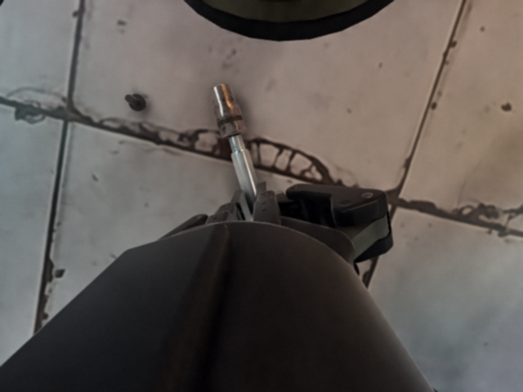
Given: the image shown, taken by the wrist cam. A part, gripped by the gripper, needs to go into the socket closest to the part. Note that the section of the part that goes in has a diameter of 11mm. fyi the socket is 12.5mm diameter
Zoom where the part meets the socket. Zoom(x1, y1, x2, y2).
zoom(200, 110, 300, 210)
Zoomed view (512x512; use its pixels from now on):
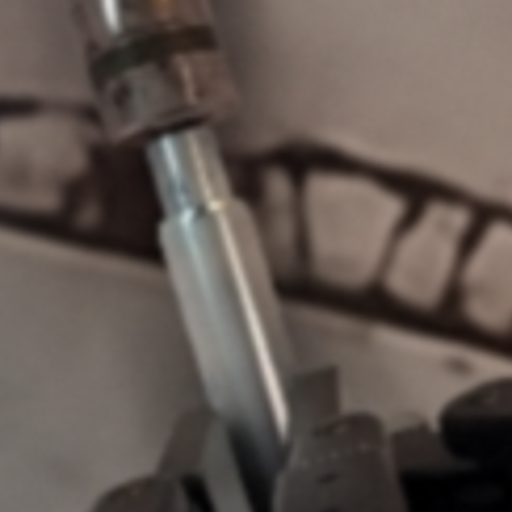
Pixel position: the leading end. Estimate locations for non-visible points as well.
(179, 140)
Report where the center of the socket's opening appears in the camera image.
(175, 127)
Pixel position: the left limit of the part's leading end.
(146, 150)
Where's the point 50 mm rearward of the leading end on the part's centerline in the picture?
(270, 438)
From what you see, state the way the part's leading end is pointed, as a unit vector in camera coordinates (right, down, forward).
[-0.29, -0.95, -0.06]
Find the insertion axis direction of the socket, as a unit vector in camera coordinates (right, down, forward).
[-0.30, -0.94, -0.14]
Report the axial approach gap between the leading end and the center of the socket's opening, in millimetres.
2 mm
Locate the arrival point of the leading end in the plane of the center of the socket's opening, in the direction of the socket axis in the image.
(174, 125)
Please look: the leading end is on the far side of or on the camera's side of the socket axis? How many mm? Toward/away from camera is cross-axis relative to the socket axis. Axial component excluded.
Unclear from this view: somewhere between 8 mm to the camera's side and 10 mm to the far side. A closer look or another angle would help.
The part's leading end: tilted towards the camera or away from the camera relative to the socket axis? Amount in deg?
away, 4°
